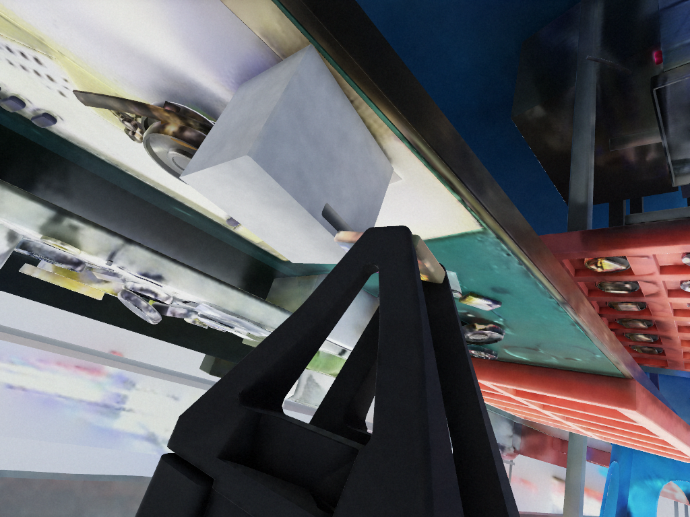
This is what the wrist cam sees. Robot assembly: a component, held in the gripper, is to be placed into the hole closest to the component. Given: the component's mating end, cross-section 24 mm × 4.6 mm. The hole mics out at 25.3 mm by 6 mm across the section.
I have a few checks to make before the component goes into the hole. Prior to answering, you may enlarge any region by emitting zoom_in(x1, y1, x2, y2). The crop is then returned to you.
zoom_in(270, 140, 490, 360)
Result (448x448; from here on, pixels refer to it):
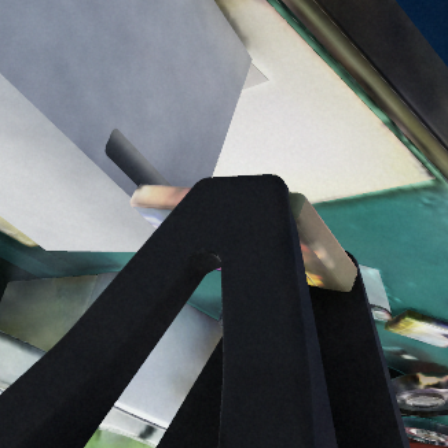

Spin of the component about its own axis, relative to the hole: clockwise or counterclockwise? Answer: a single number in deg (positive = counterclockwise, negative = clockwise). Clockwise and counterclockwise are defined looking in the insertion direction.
0

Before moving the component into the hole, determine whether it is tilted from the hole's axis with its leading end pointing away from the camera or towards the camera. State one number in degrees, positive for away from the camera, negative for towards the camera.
3

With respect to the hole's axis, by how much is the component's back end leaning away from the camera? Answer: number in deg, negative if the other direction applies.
-3

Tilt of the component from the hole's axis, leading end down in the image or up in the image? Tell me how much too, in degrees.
up, 5 degrees

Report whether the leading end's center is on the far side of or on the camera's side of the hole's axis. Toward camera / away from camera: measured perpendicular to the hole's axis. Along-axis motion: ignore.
camera's side

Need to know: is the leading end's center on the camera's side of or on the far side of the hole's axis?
camera's side

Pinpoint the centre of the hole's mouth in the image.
(147,177)

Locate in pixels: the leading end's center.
(167,227)

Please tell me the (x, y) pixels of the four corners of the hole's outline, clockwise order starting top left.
(114,125), (185,199), (176,224), (103,152)

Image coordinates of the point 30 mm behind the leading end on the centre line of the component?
(310,243)

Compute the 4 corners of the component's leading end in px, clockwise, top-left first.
(136,181), (203,249), (194,268), (125,203)

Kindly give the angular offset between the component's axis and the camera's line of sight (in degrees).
49 degrees

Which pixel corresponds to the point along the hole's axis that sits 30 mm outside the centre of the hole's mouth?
(285,167)

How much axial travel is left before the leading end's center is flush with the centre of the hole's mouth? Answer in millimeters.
6.2 mm

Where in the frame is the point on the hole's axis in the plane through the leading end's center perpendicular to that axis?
(172,175)

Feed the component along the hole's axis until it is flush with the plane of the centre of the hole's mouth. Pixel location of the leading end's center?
(141,228)
